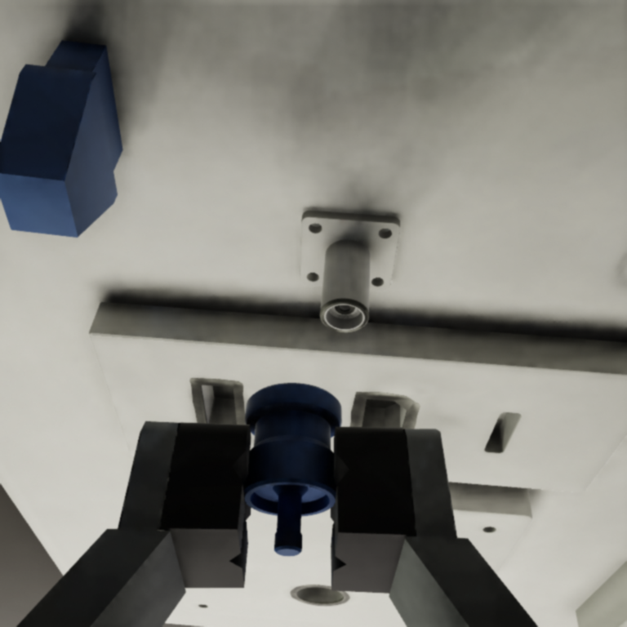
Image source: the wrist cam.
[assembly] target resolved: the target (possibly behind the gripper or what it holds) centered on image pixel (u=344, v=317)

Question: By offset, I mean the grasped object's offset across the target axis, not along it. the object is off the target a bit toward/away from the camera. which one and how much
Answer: away, 1.9 mm
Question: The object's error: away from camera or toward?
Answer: Away from the camera.
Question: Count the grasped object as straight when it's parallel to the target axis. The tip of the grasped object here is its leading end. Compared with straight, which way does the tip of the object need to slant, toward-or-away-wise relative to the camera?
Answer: Away from the camera
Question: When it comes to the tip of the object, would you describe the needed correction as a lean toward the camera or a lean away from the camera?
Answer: Away
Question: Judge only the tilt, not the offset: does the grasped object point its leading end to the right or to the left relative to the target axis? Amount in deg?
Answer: Left, 3°
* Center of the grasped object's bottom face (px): (293, 406)
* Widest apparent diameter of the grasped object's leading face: 95 px
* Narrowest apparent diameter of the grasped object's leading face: 47 px
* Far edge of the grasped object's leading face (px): (293, 428)
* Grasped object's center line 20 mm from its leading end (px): (288, 534)
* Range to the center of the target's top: 11.3 cm
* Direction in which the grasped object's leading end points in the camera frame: [0.02, -0.79, 0.61]
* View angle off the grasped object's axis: 61°
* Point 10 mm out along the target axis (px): (341, 364)
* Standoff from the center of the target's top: 17.3 mm
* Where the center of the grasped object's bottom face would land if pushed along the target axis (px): (303, 321)
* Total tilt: 5°
